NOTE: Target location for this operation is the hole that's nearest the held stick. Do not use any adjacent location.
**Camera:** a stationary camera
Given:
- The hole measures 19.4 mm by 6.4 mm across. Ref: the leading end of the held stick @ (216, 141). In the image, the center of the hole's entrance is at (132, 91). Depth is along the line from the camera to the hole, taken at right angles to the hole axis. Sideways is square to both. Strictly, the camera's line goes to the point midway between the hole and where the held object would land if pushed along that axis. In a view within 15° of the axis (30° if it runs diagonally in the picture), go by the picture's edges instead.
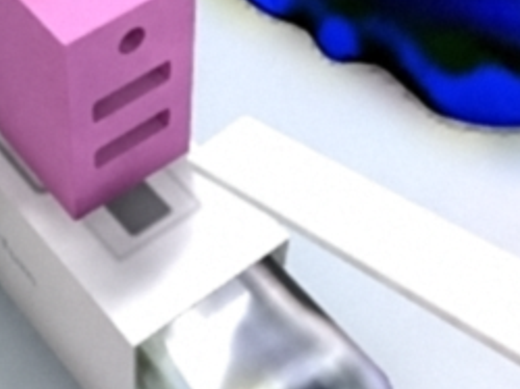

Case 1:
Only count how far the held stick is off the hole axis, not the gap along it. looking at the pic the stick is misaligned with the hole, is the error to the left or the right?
to the right
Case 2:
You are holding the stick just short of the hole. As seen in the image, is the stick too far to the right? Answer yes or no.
Yes
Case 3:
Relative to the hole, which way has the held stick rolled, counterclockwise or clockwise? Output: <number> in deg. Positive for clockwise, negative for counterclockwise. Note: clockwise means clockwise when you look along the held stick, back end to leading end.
0
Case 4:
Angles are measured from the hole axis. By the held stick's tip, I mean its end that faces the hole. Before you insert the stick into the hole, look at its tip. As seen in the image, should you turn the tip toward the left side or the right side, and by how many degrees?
The right side, 12 degrees
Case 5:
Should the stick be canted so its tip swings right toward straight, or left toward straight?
Right
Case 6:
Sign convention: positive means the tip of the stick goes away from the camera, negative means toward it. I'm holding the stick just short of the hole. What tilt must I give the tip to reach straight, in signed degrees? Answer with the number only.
-14
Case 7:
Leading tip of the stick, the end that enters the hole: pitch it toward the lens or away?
Toward the lens
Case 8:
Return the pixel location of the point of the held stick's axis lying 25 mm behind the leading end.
(314, 195)
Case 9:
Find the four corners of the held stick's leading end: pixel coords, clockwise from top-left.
(184, 157), (245, 113), (247, 126), (187, 169)
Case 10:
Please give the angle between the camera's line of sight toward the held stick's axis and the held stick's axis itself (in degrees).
50
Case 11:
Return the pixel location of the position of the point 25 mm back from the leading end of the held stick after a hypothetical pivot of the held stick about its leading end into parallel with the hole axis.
(307, 231)
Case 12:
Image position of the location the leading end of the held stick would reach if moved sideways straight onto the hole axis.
(195, 156)
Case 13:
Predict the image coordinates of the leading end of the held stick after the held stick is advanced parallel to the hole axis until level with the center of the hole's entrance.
(152, 77)
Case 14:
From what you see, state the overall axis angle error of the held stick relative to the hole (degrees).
18
